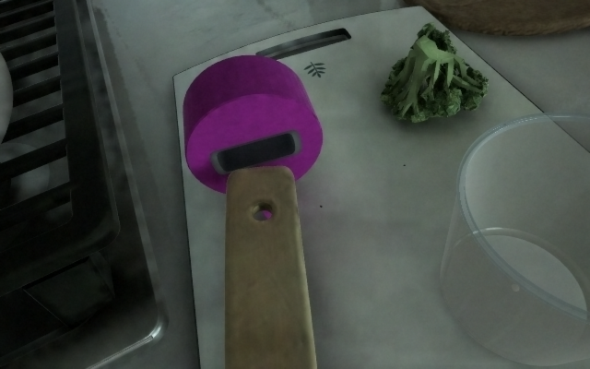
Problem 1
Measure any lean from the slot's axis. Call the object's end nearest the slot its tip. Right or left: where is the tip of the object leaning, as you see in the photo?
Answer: right

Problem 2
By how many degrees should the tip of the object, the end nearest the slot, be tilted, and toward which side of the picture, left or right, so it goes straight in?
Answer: 8° to the left

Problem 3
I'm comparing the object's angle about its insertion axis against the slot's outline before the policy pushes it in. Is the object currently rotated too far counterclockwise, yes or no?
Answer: No.

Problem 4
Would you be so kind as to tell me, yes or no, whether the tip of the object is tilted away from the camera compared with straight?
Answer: No

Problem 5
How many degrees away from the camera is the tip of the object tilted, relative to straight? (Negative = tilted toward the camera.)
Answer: -6°

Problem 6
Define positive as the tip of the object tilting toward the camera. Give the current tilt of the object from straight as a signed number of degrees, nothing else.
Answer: 6
